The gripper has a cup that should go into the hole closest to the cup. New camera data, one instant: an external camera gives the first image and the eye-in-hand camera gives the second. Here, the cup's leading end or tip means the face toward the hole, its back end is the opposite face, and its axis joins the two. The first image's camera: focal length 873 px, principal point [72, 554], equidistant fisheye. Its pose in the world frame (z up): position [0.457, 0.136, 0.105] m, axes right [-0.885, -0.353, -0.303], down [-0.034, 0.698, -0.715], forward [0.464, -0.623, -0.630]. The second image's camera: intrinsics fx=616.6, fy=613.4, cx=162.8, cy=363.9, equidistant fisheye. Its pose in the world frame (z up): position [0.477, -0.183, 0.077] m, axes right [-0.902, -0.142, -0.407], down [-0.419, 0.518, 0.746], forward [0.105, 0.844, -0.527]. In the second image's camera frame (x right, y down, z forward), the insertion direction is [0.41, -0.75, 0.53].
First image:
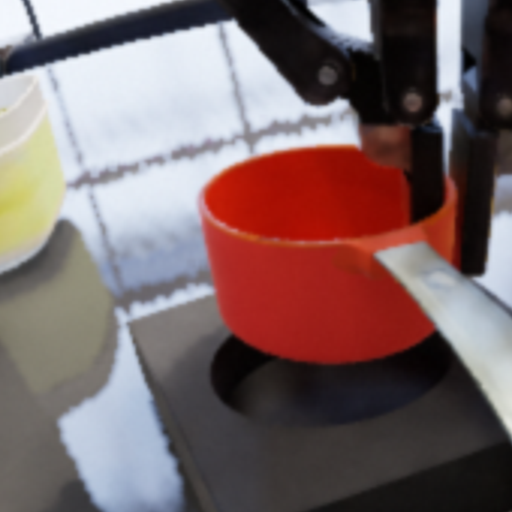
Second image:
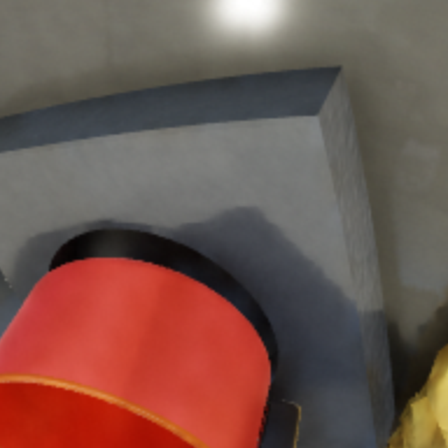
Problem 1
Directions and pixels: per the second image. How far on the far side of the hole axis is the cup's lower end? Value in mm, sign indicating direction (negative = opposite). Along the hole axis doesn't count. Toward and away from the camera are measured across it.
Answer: -7.7

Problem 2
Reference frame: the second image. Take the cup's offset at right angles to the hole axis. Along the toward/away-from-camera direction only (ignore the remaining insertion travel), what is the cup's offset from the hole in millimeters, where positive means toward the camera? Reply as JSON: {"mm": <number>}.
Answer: {"mm": 7.7}

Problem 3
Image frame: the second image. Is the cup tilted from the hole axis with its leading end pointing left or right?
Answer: Left

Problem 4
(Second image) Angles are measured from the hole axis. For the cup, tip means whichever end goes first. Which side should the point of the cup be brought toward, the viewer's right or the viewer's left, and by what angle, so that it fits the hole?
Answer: The viewer's right, 6.2°
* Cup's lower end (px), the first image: [333, 304]
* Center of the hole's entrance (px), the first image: [330, 352]
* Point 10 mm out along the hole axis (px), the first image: [324, 318]
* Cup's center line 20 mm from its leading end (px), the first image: [329, 234]
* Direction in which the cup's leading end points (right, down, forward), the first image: [0.21, 0.70, 0.69]
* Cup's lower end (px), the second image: [148, 342]
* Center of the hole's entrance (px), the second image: [156, 328]
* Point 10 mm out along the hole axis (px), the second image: [139, 357]
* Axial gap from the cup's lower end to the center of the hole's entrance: 10.0 mm
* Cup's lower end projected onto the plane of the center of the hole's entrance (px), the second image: [166, 313]
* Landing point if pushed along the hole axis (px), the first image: [339, 337]

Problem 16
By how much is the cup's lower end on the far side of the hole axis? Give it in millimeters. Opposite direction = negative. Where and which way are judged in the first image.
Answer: 7.1

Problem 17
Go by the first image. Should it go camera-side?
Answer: Yes.
